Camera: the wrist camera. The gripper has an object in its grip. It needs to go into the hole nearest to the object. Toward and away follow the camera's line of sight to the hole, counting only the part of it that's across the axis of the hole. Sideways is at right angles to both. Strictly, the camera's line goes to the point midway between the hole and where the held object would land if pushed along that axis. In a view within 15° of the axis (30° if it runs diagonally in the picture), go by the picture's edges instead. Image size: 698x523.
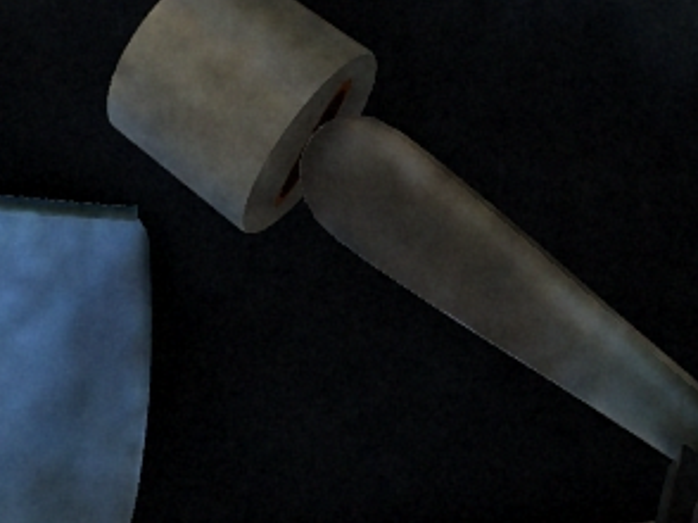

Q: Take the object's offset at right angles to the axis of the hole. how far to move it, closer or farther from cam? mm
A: farther, 5 mm
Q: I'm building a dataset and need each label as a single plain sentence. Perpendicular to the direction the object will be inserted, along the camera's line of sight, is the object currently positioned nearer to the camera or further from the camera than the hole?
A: It is positioned nearer to the camera.
